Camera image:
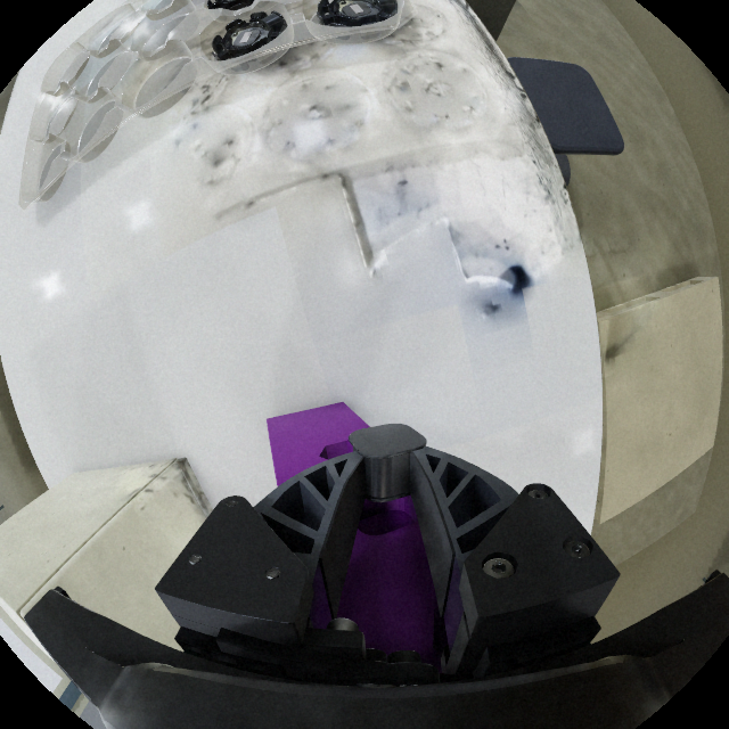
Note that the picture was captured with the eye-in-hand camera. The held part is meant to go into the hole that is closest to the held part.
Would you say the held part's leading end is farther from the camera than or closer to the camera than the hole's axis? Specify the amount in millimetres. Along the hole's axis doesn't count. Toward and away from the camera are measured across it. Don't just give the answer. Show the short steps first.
Leading end at (388, 483), hole at (384, 510)
Gap along the axis ≈ 12.2 mm
Pushed straight in, it lands at (390, 506)
Its miss has a component of 3.5 px farther from the camera
Scale that way ≈ 1.41 px/mm
Offset = 3.5 / 1.41 = 2.5 mm
So: 2.5 mm farther
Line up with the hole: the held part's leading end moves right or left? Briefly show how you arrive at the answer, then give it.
Leading end at (388, 483), hole at (384, 510)
Gap along the axis ≈ 12.2 mm
Pushed straight in, it lands at (390, 506)
Its miss has a component of 7.4 px right
Scale that way ≈ 2.35 px/mm
Offset = 7.4 / 2.35 = 3.1 mm
So: Left
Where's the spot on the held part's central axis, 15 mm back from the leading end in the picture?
(387, 451)
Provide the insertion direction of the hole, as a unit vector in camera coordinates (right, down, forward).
[0.13, 0.97, 0.20]
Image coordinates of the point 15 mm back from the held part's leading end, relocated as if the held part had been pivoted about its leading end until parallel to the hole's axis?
(384, 452)
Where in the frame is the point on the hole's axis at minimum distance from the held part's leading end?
(381, 487)
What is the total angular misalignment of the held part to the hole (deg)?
4
